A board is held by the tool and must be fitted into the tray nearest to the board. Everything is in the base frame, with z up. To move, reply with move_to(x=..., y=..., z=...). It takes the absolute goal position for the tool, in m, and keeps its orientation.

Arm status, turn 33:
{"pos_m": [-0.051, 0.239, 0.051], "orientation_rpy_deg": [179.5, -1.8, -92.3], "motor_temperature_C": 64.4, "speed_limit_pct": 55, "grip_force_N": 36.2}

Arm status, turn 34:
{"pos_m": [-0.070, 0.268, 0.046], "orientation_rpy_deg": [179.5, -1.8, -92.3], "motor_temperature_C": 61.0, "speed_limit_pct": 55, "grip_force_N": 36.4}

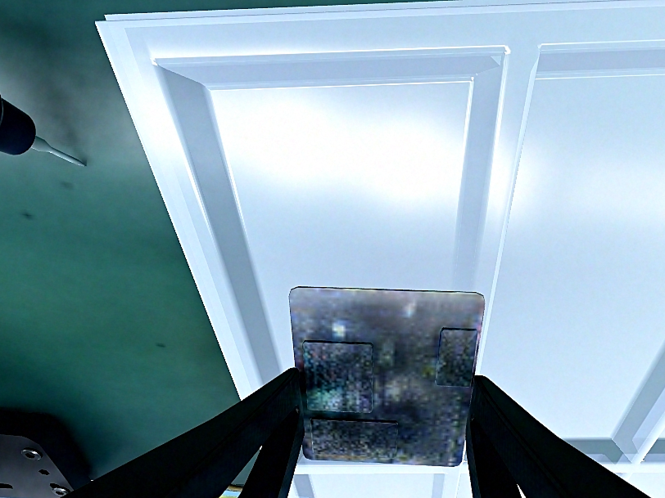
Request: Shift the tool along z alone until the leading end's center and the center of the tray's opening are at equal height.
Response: move_to(x=-0.070, y=0.268, z=0.022)
